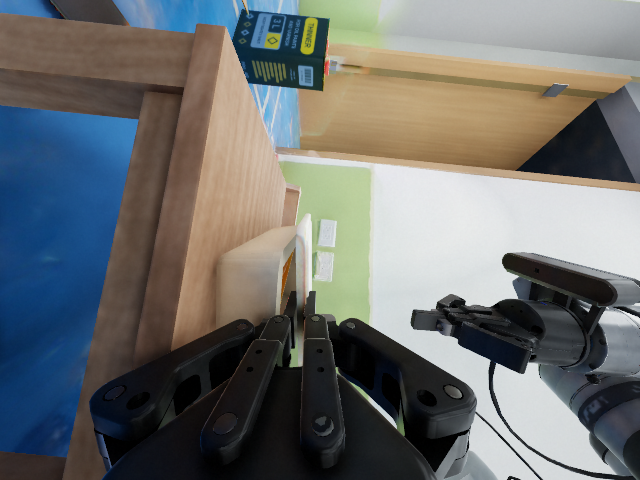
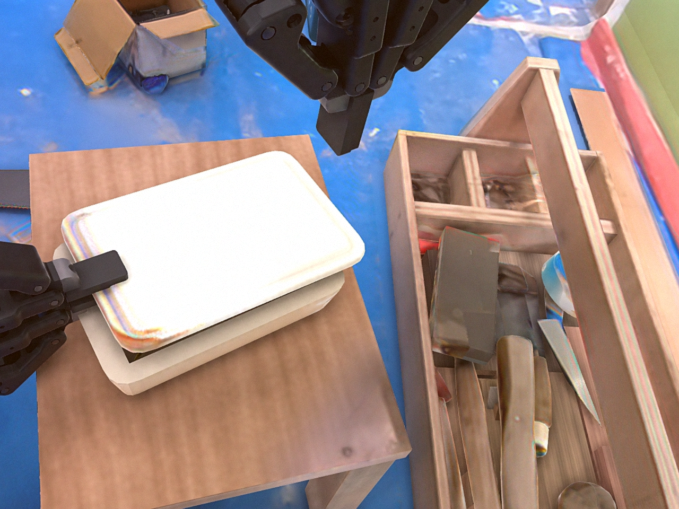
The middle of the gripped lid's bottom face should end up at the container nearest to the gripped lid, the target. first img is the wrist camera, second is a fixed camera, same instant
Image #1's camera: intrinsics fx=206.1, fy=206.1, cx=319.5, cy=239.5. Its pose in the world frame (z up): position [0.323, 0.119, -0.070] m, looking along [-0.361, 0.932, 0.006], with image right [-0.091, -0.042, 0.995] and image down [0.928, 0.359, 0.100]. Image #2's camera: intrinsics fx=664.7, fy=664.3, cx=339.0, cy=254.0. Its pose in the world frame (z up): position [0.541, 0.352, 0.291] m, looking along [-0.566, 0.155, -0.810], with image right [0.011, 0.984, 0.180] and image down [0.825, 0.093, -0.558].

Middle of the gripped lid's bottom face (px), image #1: (303, 273)
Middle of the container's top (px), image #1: (293, 287)
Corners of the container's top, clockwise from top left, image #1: (304, 223), (298, 299), (268, 420), (279, 253)
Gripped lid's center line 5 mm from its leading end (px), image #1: (308, 273)
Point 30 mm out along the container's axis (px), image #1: (322, 290)
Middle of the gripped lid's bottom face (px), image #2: (218, 240)
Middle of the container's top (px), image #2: (204, 266)
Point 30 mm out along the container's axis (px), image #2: (204, 240)
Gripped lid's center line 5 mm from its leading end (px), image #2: (218, 235)
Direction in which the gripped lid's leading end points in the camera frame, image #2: [-0.16, 0.64, 0.75]
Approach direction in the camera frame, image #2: [-0.18, 0.56, 0.81]
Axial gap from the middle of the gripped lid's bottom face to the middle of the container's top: 8.9 mm
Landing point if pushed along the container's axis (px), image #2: (217, 247)
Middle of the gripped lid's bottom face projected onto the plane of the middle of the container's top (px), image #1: (295, 272)
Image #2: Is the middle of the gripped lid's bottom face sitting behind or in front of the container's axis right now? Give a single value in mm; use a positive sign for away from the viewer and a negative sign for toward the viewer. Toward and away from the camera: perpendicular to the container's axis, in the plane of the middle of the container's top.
15.8
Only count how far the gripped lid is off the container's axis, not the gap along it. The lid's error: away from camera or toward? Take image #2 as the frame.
Away from the camera.
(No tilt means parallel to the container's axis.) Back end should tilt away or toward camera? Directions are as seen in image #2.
toward
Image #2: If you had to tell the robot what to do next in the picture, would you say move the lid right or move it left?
I'd say move it left.
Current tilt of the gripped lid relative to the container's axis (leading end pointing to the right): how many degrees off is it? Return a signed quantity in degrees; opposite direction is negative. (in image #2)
1
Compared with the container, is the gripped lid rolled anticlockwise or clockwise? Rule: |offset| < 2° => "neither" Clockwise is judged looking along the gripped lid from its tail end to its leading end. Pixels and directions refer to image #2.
neither
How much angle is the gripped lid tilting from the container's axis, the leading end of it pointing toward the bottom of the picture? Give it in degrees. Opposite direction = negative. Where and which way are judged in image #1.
6
